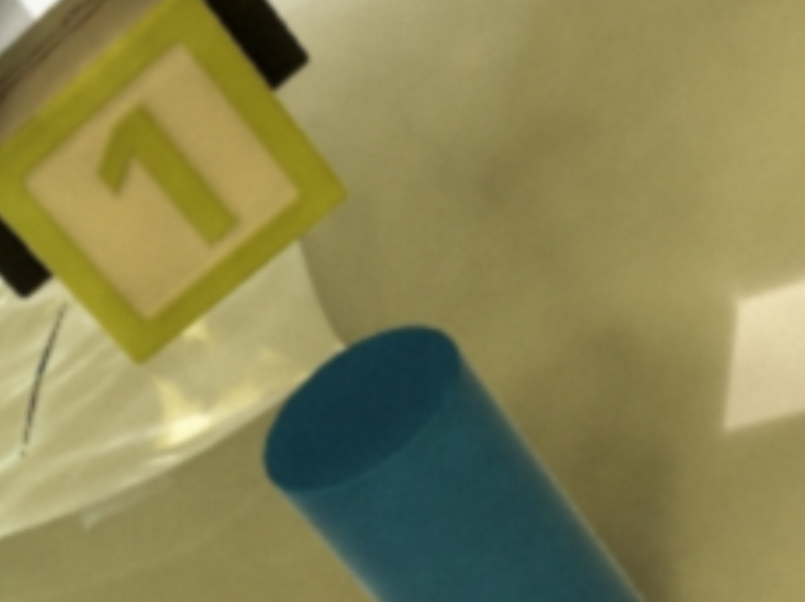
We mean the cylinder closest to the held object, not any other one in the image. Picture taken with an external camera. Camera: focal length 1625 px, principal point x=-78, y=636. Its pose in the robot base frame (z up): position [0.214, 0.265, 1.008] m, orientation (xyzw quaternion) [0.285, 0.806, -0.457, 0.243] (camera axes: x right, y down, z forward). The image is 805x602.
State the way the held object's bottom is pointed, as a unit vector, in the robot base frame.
[-0.01, 0.03, -1.00]
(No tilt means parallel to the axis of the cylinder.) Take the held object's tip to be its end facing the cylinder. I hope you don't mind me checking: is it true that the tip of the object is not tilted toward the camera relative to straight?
No
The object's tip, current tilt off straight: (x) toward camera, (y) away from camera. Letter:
x
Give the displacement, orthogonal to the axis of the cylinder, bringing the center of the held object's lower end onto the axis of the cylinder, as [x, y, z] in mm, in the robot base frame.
[-1.9, -5.4, 0.0]
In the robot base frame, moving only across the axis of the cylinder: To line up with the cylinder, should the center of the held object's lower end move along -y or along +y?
-y
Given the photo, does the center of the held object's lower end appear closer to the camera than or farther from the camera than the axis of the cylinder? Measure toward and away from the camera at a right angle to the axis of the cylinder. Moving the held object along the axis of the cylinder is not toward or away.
closer
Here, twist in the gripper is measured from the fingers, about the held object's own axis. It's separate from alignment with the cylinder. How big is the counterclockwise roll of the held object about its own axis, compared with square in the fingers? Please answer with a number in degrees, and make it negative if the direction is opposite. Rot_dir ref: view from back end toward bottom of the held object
1
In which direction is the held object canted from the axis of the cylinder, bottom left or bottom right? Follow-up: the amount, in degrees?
1° right
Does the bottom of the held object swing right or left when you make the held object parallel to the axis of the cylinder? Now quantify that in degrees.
1° left
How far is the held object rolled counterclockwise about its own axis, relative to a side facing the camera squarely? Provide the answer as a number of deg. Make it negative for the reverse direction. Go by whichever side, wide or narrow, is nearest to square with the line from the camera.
-2
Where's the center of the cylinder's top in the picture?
x=355, y=406
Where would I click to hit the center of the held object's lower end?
x=213, y=241
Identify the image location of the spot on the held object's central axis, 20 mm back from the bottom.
x=109, y=115
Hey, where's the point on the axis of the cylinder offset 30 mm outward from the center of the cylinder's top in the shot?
x=224, y=242
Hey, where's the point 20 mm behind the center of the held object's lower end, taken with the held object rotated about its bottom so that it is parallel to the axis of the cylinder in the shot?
x=112, y=115
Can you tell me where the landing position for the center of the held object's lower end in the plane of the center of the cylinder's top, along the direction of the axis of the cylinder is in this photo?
x=364, y=429
